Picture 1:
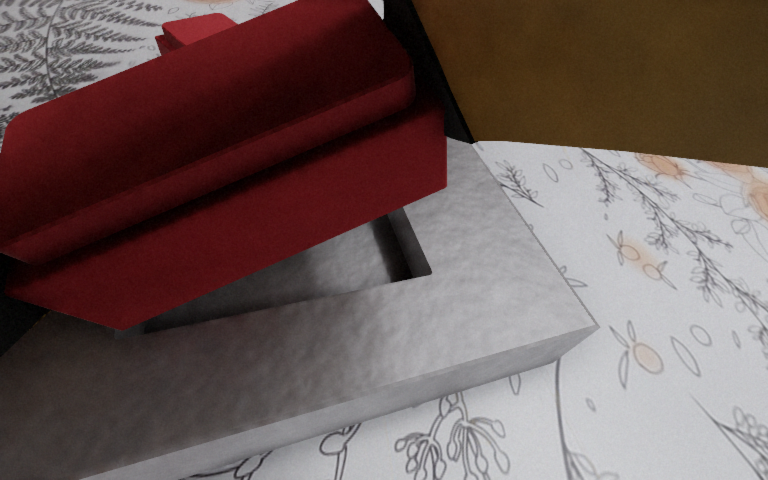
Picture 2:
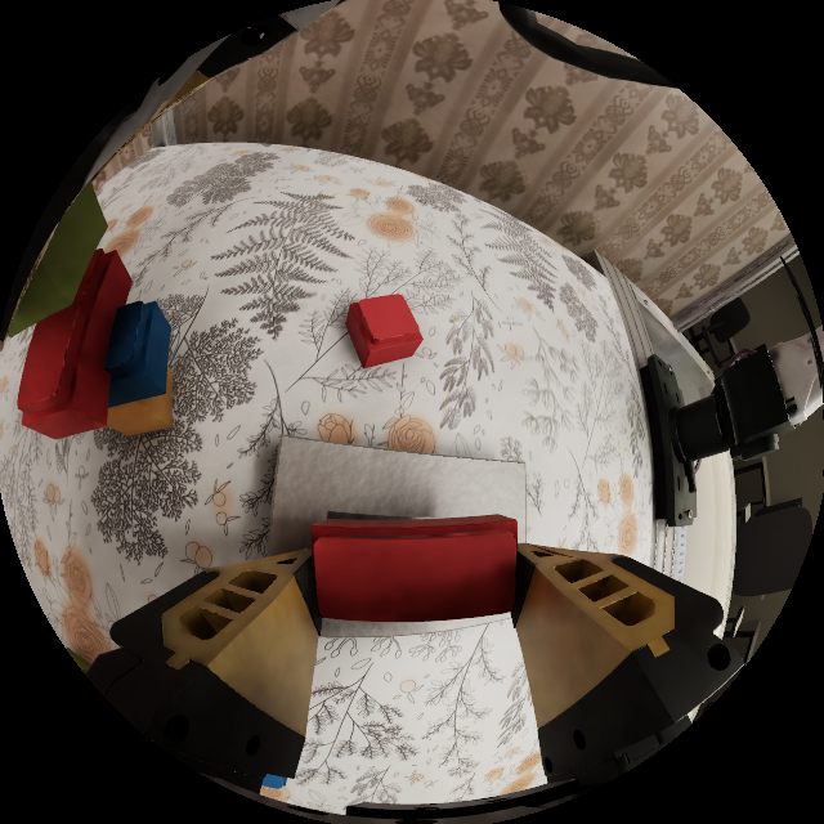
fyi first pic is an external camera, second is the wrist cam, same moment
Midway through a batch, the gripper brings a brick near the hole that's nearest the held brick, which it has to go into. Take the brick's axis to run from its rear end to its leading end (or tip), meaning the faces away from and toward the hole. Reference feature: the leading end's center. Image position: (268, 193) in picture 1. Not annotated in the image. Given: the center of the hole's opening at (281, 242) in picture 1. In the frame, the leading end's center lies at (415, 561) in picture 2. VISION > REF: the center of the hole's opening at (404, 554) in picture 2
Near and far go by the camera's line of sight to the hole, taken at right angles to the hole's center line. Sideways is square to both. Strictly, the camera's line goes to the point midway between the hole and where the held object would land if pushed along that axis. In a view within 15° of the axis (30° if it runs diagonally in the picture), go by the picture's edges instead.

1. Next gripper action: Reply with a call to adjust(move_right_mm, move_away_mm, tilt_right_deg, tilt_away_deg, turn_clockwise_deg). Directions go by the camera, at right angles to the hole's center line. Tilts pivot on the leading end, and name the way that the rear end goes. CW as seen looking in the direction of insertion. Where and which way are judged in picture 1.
adjust(0.9, -0.1, 18, 6, 5)
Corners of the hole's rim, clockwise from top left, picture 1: (132, 211), (390, 179), (433, 274), (113, 340)
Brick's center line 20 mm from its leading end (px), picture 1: (210, 118)
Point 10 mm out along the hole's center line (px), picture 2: (412, 558)
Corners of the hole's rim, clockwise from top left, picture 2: (327, 510), (473, 517), (471, 586), (323, 590)
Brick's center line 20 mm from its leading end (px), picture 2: (415, 577)
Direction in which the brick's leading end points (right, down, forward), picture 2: [0.00, 0.25, 0.97]
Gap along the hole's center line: 16.1 mm
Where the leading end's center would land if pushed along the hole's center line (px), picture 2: (402, 554)
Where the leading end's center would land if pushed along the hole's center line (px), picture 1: (277, 243)
